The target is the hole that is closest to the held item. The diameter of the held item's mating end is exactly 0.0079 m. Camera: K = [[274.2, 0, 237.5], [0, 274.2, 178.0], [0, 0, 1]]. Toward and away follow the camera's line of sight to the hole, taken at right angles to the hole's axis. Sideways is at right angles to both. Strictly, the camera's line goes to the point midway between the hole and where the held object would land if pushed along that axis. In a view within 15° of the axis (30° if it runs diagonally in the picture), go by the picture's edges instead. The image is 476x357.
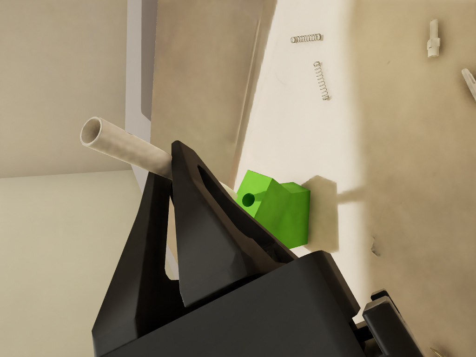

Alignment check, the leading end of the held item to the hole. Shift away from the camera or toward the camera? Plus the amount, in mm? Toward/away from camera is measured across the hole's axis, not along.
3.9 mm toward

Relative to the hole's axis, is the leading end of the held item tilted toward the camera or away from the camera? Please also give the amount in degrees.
8° away

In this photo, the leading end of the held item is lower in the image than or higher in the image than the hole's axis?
lower

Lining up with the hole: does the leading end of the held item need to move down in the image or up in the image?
up

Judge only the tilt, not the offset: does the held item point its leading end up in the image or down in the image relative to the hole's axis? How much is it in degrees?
2° up

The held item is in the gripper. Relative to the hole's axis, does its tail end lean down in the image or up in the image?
down
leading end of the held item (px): [234, 196]
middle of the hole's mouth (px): [248, 199]
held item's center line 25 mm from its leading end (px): [215, 188]
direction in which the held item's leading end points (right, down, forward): [0.42, 0.26, 0.87]
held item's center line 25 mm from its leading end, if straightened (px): [212, 184]
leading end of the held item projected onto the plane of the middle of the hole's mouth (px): [242, 200]
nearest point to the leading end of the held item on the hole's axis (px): [240, 195]
